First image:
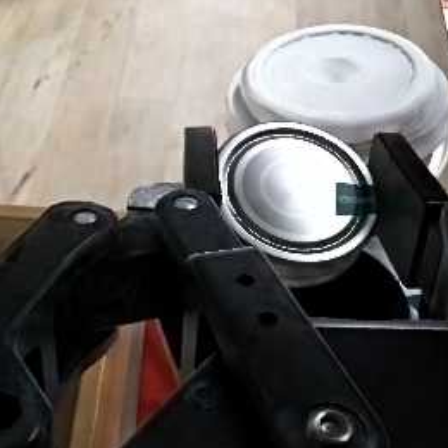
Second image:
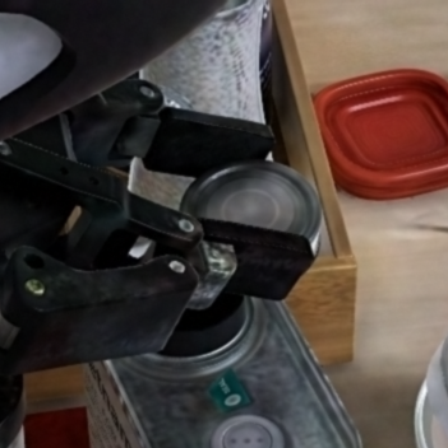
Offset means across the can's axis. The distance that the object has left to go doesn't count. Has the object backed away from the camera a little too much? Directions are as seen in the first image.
Yes
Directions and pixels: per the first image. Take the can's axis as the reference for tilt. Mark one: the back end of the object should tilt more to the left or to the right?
left
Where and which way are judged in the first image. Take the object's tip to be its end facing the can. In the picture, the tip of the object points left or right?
left
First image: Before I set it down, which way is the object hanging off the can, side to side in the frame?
Left
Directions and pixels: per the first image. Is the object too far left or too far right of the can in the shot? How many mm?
Left, 17 mm
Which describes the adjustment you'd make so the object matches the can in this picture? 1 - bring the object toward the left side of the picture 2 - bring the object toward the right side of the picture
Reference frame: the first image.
2
